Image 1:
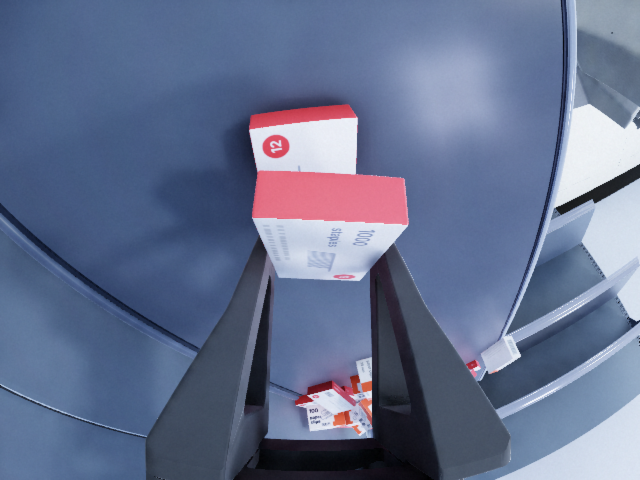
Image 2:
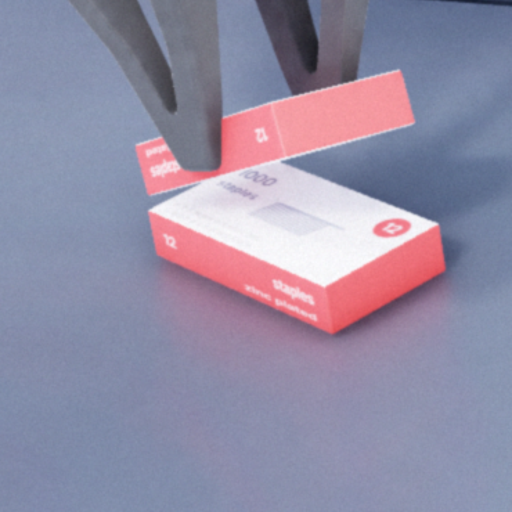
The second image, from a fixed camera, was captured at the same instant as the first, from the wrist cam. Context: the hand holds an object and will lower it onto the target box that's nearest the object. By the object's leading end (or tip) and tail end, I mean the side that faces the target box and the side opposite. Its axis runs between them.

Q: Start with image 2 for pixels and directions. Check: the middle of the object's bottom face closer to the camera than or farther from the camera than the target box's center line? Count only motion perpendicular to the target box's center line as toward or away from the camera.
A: closer
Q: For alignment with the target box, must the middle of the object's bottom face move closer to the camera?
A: no
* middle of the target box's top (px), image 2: (289, 215)
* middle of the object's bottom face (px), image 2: (277, 161)
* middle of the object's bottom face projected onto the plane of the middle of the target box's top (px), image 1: (317, 193)
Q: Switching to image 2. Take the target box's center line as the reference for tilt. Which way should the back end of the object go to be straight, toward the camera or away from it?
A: Toward the camera, by 26°.
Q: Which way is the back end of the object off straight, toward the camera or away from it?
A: Away from the camera, by 26°.
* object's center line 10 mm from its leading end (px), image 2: (266, 120)
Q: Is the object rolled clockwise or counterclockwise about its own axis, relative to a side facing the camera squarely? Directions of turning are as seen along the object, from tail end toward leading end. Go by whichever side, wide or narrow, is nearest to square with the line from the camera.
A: counterclockwise
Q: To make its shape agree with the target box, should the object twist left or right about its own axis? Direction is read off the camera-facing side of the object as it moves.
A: right
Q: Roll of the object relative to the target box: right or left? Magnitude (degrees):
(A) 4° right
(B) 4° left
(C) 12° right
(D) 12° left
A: B
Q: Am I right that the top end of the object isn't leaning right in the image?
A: Yes
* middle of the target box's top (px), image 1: (310, 201)
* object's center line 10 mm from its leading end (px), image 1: (323, 251)
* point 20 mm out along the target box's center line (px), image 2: (277, 141)
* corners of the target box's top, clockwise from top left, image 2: (144, 208), (258, 150), (441, 223), (324, 288)
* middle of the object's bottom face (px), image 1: (324, 223)
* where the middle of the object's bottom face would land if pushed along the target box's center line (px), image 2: (288, 224)
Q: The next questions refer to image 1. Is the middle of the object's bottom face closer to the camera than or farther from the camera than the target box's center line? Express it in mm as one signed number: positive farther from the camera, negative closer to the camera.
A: -2.9
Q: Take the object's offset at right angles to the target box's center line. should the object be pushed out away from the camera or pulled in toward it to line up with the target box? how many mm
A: pushed out away from the camera, 2.9 mm
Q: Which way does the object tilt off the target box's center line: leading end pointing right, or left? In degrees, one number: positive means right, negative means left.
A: +13
